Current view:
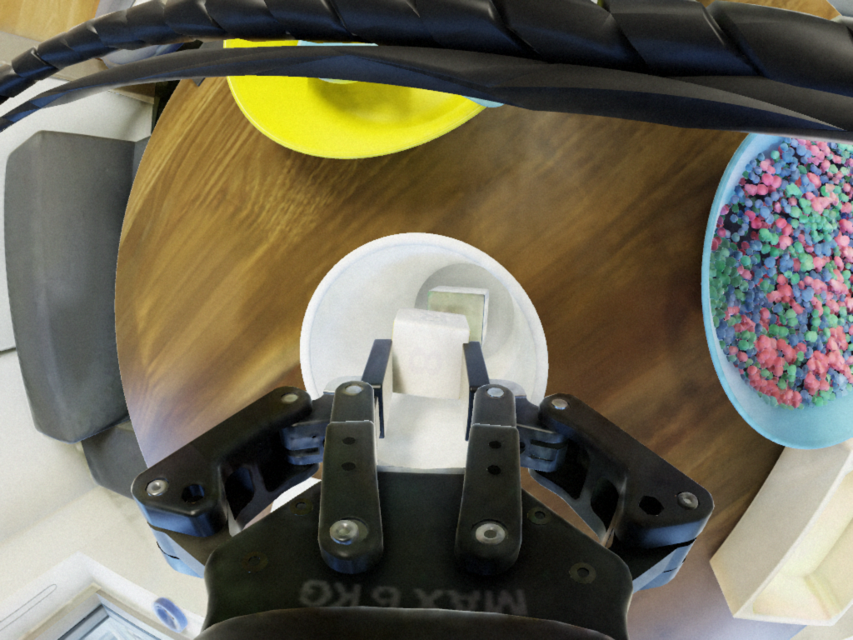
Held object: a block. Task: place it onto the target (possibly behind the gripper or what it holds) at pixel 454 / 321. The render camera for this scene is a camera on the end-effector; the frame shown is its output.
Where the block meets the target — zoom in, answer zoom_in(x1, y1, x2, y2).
zoom_in(370, 220, 540, 390)
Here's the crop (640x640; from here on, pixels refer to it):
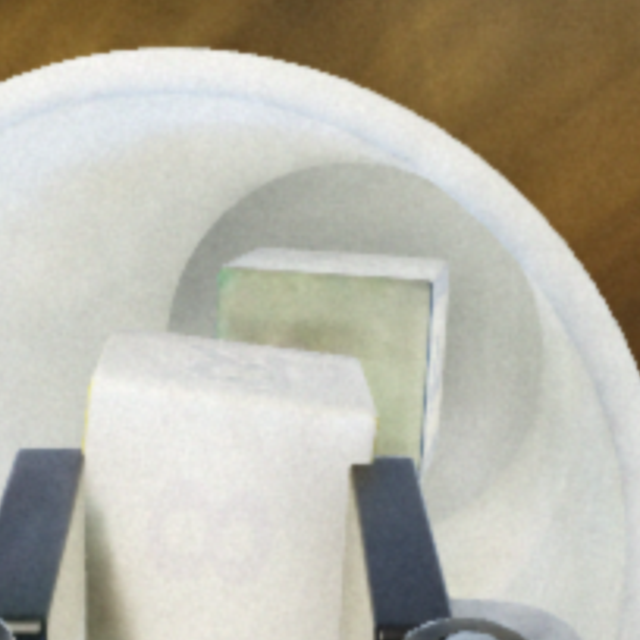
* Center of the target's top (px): [317, 381]
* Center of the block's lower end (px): [220, 460]
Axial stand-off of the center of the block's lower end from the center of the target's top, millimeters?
Hard to tell when looking along the axis: about 21 to 44 mm. A side view would settle it.
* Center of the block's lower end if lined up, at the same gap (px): [271, 432]
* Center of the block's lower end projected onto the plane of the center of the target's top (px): [273, 406]
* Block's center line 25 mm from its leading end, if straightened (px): [165, 515]
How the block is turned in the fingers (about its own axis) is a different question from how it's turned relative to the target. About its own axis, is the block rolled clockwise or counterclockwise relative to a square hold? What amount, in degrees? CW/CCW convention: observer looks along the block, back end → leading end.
Clockwise, 6°
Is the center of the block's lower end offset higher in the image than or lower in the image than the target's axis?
Lower
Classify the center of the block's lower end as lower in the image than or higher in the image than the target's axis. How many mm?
Lower, 3.7 mm
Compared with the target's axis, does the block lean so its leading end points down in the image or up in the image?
Up
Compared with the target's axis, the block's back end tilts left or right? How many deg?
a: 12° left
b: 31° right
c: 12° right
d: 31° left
c
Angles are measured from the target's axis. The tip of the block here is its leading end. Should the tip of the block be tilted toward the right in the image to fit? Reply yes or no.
yes
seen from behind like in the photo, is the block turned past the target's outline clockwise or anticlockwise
clockwise
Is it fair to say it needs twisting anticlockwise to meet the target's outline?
Yes
